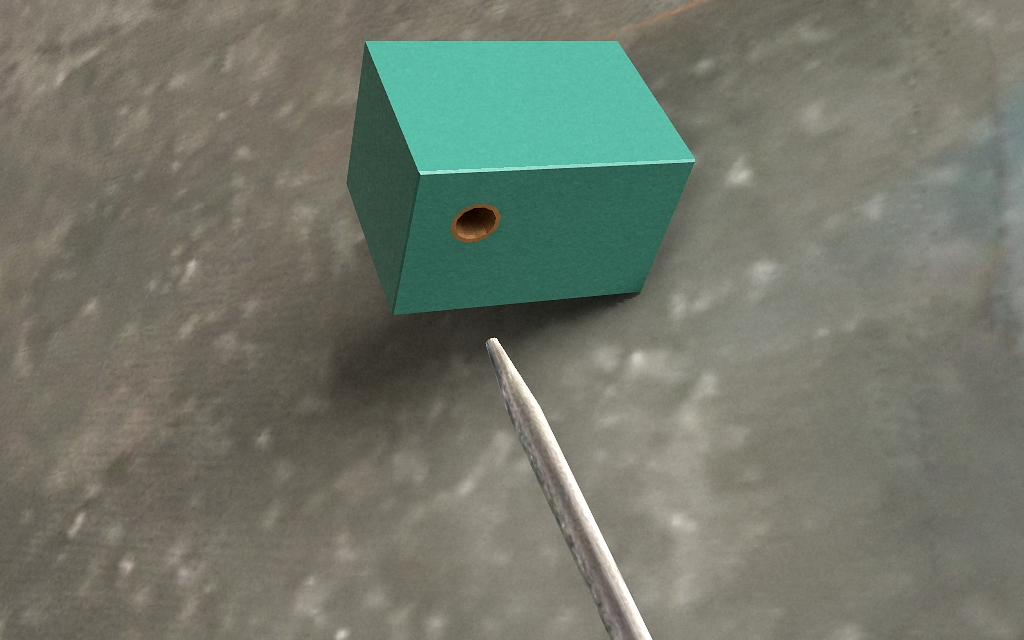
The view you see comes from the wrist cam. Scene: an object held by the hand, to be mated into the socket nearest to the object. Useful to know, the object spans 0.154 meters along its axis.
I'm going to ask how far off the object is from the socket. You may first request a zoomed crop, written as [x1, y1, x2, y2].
[210, 120, 620, 530]
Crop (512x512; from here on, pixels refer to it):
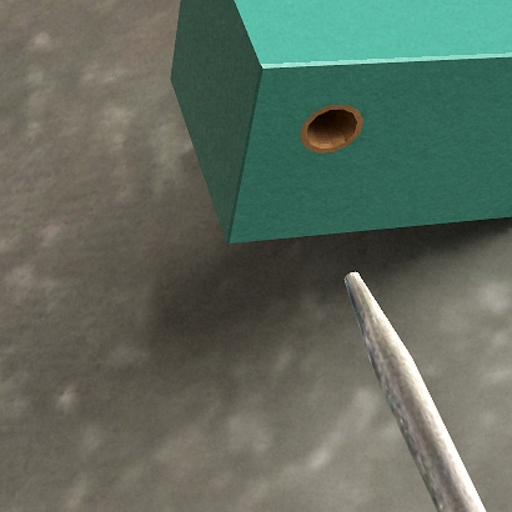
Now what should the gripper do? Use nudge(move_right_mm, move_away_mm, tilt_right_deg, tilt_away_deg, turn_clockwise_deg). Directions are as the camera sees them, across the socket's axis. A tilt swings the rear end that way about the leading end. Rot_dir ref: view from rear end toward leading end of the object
nudge(5.3, 2.1, -2, -8, 0)
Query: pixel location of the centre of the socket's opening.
[331, 129]
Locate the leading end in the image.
[351, 276]
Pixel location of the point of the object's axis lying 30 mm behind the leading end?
[447, 479]
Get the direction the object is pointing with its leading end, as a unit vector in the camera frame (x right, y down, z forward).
[-0.38, -0.78, 0.50]
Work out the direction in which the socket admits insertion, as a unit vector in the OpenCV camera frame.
[-0.32, -0.73, 0.61]
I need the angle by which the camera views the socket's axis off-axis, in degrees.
47°
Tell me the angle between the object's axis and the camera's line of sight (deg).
61°
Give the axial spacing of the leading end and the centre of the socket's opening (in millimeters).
27.0 mm
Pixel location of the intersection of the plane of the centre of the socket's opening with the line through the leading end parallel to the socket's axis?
[292, 134]
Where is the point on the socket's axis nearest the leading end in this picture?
[393, 269]
